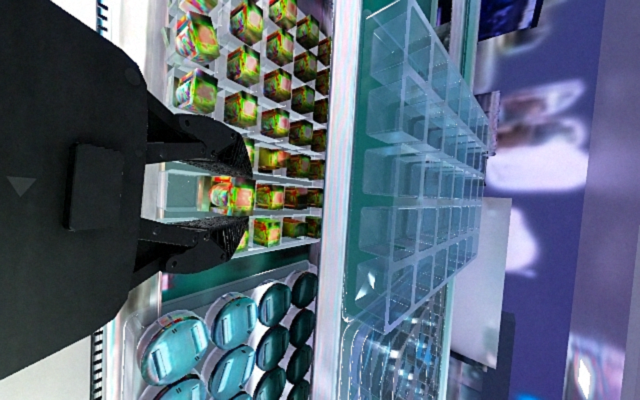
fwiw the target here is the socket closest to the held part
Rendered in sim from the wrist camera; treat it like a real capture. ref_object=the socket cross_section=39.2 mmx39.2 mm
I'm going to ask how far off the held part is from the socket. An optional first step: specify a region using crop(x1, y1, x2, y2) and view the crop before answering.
crop(110, 120, 260, 270)
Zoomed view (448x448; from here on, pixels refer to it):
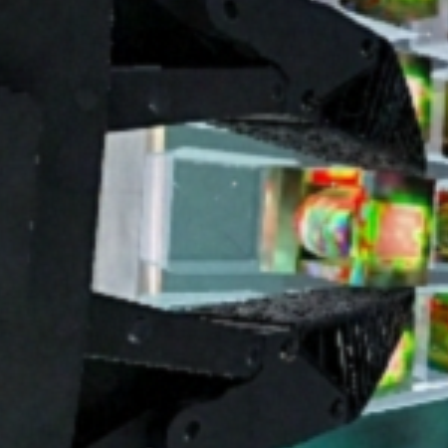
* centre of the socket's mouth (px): (240, 214)
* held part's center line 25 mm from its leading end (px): (352, 225)
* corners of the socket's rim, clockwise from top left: (173, 145), (305, 161), (298, 274), (166, 276)
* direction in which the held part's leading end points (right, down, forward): [-0.78, -0.07, 0.62]
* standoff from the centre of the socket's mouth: 18.5 mm
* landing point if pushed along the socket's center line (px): (286, 218)
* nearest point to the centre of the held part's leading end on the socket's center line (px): (265, 217)
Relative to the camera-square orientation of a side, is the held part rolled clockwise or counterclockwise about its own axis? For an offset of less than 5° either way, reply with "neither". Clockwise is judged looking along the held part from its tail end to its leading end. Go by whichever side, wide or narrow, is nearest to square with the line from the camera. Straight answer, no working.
neither
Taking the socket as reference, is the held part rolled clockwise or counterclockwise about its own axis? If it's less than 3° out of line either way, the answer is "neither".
neither
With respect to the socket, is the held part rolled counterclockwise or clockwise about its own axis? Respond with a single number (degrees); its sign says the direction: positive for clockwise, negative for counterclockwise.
+1
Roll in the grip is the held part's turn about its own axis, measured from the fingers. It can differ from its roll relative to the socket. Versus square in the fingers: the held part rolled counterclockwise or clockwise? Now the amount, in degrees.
0°
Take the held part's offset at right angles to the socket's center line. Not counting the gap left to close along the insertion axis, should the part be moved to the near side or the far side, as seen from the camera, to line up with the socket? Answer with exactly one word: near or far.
near
